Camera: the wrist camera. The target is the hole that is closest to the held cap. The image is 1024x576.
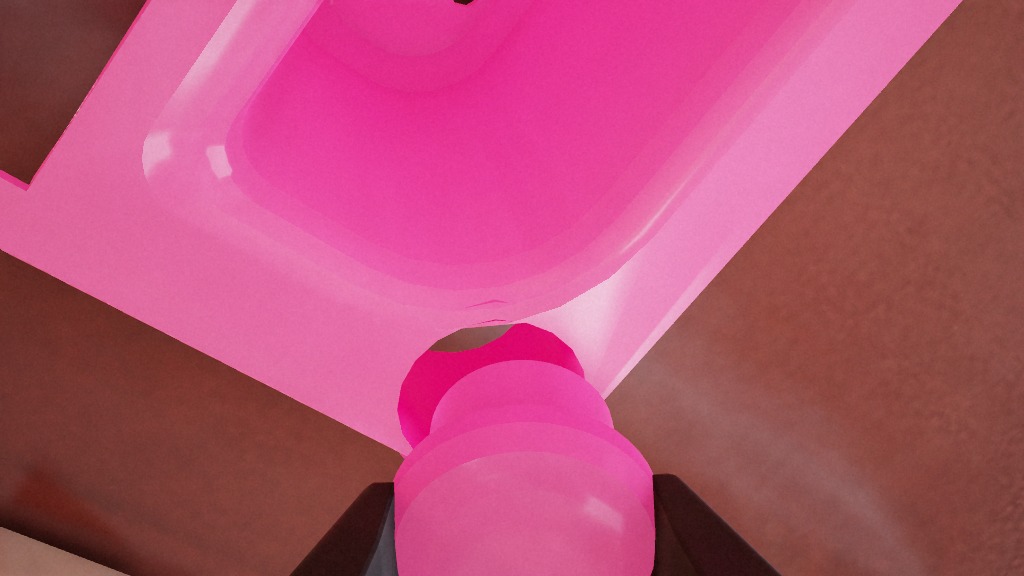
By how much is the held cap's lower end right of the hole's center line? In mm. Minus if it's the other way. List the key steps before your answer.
Leading end at (521, 436), hole at (493, 401)
Gap along the axis ≈ 7.8 mm
Pushed straight in, it lands at (509, 400)
Its miss has a component of 15.4 px right
Scale that way ≈ 7.94 px/mm
Offset = 15.4 / 7.94 = 1.9 mm
So: 1.9
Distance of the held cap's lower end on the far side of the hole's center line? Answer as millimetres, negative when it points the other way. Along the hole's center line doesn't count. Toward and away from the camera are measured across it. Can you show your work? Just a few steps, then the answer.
Leading end at (521, 436), hole at (493, 401)
Gap along the axis ≈ 7.8 mm
Pushed straight in, it lands at (509, 400)
Its miss has a component of 4.5 px away from the camera
Scale that way ≈ 6.44 px/mm
Offset = 4.5 / 6.44 = 0.7 mm
So: 0.7
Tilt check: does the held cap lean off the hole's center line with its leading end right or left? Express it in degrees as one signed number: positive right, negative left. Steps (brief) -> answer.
Leading end at (521, 436)
20 mm back along its center line: (525, 555)
If it were straight, that would be at (561, 550)
The difference has a component of 35.9 px left
At about 9.66 px/mm, that's 35.9 / 9.66 = 3.7 mm
Its rear end leans asin(3.7 / 20) = 11° that way, so its leading end points right
So: 11
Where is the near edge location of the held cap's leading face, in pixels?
(497, 362)
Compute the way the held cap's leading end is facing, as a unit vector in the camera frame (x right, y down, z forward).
[-0.01, -0.49, 0.87]
